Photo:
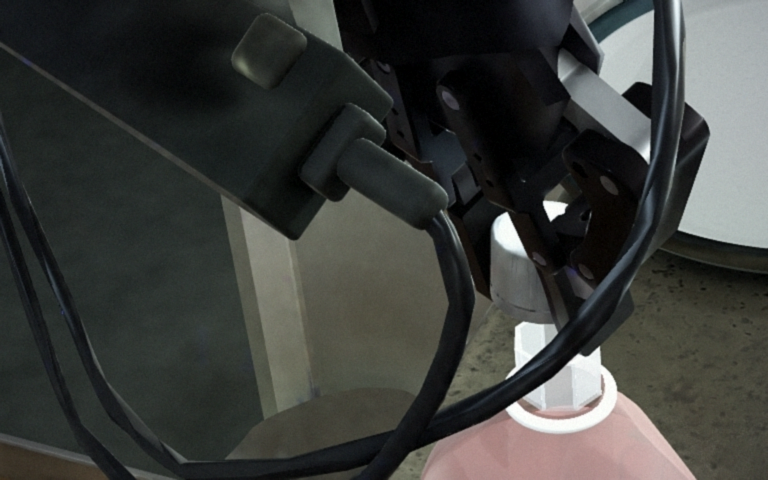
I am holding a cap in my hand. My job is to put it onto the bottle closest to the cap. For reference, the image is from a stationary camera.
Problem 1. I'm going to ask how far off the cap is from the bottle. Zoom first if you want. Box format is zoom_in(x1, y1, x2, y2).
zoom_in(490, 250, 650, 410)
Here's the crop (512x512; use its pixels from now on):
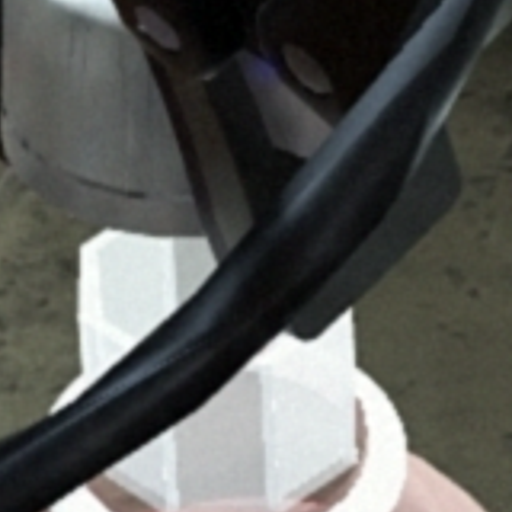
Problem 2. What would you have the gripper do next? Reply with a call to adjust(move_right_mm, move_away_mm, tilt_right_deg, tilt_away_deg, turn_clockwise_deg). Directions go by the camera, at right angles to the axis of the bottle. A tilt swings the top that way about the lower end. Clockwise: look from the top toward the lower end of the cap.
adjust(2.1, -9.2, -4, -4, 0)
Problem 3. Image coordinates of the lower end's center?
(180, 134)
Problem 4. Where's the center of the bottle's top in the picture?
(214, 277)
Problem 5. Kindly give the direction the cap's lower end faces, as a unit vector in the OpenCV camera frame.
[0.03, 0.83, 0.55]
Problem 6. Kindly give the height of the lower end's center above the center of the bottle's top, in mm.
9 mm
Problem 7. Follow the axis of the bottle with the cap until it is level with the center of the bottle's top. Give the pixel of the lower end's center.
(185, 211)
